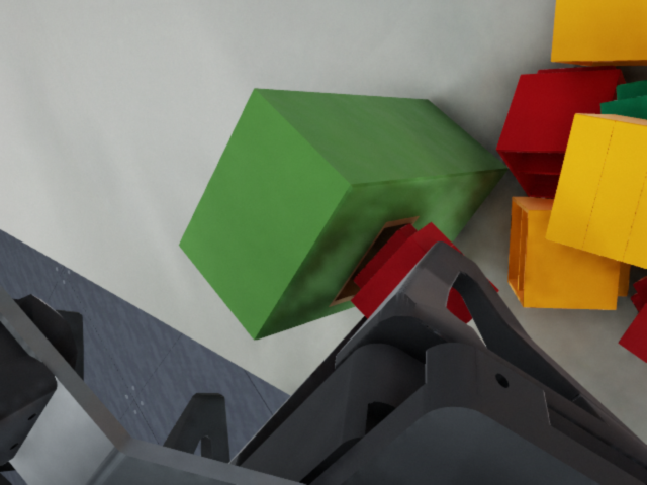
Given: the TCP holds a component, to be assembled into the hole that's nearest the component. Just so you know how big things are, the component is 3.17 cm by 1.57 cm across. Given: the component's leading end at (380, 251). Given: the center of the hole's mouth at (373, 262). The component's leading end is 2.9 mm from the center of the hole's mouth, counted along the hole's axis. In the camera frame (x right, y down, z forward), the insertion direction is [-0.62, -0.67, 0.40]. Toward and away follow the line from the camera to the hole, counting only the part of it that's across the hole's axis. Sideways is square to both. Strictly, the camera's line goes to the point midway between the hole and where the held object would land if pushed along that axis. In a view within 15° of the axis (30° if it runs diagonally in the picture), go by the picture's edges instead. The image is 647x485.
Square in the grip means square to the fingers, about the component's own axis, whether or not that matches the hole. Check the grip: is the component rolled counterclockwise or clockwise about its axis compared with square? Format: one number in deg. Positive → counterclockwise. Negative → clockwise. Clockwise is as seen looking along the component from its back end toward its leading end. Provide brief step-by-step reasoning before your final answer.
Across its leading end, its midline runs from (358, 275) to (403, 225)
Square in the fingers, that would run from (356, 276) to (404, 224)
So it's rolled about 4° counterclockwise
So: 4
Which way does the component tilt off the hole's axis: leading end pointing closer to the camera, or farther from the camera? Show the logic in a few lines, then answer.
If it were straight, the component would be seen about 70° from end-on
It's seen about 84° from end-on
Its back end leans 84 - 70 = 14° farther from the camera, so its leading end points closer to the camera
So: Closer
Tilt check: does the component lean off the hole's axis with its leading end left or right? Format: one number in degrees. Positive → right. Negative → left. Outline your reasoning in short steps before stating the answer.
Leading end at (380, 251)
10 mm back along its center line: (402, 274)
If it were straight, that would be at (401, 273)
The difference has a component of 0.0 px right
At about 3.28 px/mm, that's 0.0 / 3.28 = 0.0 mm
Its back end leans asin(0.0 / 10) = 0° that way
So: 0
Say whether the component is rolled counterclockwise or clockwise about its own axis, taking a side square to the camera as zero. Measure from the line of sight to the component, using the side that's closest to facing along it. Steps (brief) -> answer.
Across its leading end, its midline runs from (358, 275) to (403, 225)
Square to the camera, that would run from (351, 279) to (409, 223)
So it's rolled about 33° counterclockwise
So: Counterclockwise
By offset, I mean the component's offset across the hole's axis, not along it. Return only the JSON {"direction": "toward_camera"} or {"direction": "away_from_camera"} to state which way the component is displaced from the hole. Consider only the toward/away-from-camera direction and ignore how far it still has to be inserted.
{"direction": "toward_camera"}
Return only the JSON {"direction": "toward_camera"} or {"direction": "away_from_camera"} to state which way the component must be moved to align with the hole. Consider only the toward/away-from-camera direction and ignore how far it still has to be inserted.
{"direction": "away_from_camera"}
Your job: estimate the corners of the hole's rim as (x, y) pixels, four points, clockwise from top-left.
(384, 228), (413, 222), (363, 291), (334, 301)
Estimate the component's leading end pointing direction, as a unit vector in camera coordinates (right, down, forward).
[-0.68, -0.71, 0.17]
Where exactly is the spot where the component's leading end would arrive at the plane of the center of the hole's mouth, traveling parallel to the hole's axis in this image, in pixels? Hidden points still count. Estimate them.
(374, 245)
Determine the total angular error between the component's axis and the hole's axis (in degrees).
14°
